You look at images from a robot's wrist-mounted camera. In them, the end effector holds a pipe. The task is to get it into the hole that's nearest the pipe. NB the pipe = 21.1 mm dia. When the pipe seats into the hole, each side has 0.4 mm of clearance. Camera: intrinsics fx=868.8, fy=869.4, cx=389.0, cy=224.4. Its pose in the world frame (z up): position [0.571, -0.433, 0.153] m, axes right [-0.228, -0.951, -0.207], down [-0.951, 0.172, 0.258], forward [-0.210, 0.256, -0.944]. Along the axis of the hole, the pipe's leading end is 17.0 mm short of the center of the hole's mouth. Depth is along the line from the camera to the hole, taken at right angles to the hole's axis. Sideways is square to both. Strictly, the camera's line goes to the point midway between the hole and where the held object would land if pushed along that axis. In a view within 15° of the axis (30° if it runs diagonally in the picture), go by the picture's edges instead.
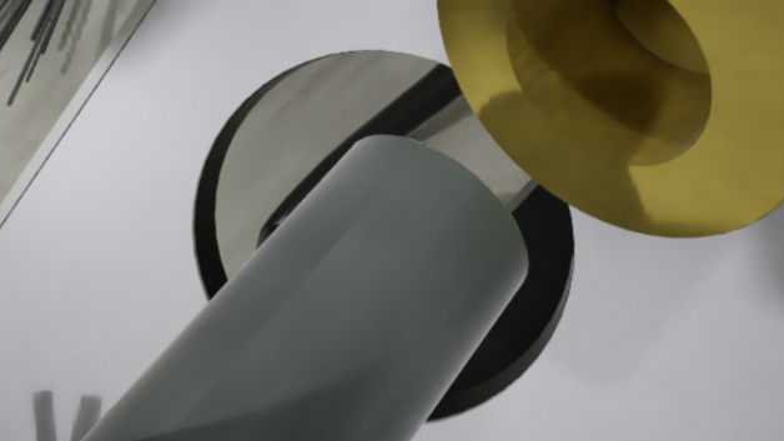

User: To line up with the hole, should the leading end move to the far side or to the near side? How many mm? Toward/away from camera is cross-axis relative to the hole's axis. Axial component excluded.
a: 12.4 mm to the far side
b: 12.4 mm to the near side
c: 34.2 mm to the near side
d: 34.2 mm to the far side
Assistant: b
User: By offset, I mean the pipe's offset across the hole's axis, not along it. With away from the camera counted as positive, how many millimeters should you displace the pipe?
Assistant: -12.4 mm
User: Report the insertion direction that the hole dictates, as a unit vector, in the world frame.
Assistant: [0.32, -0.61, -0.73]
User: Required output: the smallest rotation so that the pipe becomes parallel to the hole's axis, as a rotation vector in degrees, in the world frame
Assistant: [-3, 4, -5]
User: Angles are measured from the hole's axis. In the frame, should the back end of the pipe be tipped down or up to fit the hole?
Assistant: up
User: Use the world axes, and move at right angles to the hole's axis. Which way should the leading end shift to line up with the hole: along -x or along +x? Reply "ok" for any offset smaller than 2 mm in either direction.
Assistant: +x
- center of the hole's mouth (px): [601, 70]
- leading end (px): [434, 217]
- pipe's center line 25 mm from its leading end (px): [273, 417]
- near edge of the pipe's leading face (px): [478, 175]
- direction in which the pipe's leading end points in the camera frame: [0.57, -0.68, 0.46]
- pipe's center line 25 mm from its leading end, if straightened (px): [248, 393]
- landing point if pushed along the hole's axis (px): [534, 122]
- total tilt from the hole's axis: 7°
